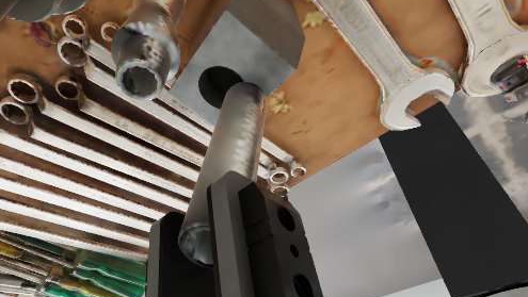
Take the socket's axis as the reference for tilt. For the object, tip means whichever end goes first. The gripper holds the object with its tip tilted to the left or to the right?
The tip is tilted to the left.

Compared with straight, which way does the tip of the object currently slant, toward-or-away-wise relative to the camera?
Away from the camera

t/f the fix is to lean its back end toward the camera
false

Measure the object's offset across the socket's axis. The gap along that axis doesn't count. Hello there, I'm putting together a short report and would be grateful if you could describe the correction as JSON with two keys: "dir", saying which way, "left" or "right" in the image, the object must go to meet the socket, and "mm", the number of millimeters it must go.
{"dir": "left", "mm": 12}

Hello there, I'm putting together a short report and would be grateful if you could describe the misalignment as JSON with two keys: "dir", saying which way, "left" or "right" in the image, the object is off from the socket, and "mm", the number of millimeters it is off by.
{"dir": "right", "mm": 12}

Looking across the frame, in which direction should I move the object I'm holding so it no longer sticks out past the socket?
To the left.
